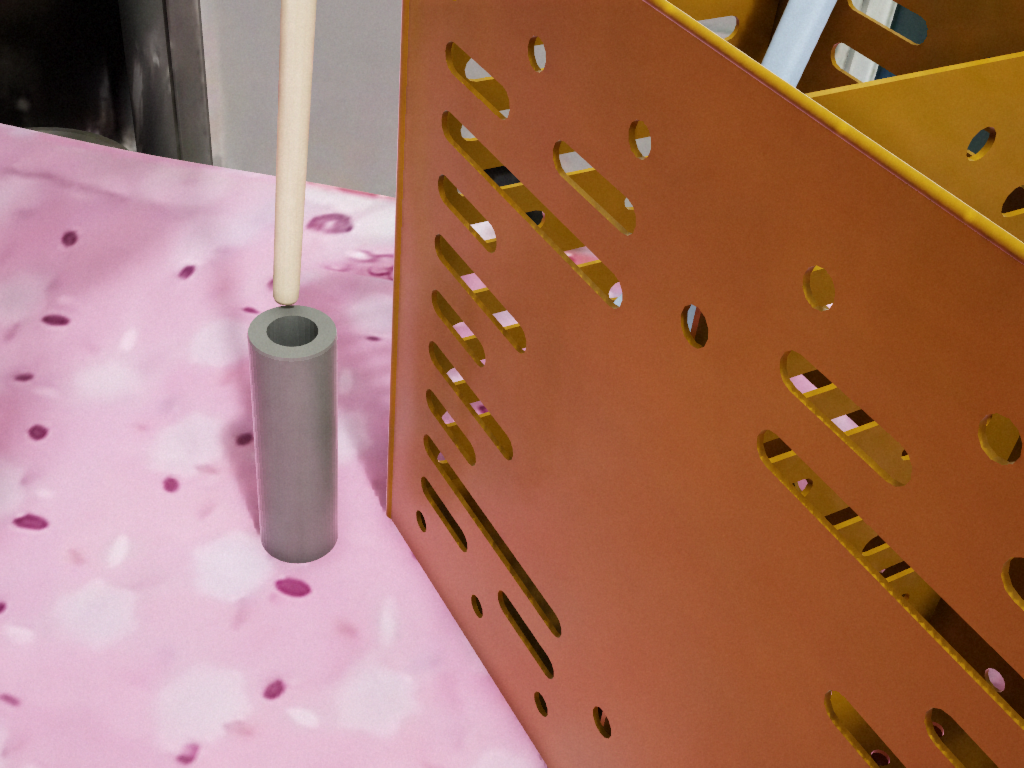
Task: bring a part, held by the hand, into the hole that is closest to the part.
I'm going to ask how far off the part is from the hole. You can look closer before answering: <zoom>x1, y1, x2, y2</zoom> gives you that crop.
<zoom>140, 130, 390, 380</zoom>
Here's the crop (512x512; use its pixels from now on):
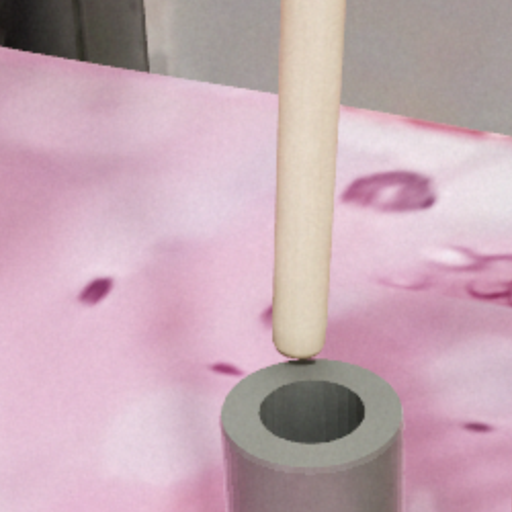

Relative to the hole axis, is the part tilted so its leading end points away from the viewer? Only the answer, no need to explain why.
no

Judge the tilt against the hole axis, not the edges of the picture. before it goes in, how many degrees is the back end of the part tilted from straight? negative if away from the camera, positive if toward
-6.1°

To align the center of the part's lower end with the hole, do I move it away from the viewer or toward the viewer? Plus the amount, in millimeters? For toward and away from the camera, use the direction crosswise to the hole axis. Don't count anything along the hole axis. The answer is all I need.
7.9 mm toward

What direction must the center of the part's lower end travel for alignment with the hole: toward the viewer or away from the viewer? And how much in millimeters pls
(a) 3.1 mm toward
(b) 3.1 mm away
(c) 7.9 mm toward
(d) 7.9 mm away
c

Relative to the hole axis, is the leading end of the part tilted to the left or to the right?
left

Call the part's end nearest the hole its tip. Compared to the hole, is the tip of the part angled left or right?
Left.
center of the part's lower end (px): (298, 351)
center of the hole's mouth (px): (312, 411)
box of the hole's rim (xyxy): [258, 380, 365, 443]
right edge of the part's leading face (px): (324, 352)
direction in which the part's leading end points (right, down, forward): [-0.14, 0.83, 0.54]

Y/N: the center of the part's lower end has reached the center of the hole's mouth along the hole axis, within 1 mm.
yes
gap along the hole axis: 0.5 mm
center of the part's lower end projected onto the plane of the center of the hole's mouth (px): (298, 355)
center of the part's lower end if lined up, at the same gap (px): (312, 407)
